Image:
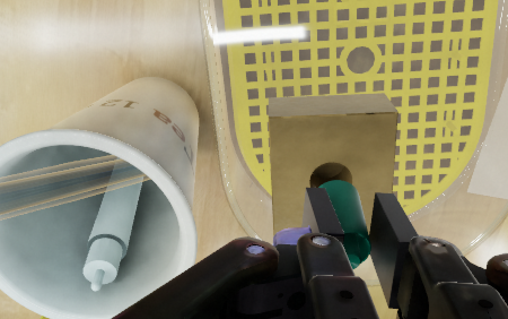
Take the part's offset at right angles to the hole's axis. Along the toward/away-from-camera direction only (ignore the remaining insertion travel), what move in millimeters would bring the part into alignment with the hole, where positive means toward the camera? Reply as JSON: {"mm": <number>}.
{"mm": -7.3}

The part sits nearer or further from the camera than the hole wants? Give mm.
Nearer, 7.3 mm.

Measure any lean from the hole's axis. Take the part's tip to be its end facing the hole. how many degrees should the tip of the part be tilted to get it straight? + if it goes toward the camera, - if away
-4°

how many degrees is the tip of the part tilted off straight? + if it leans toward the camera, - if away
+4°
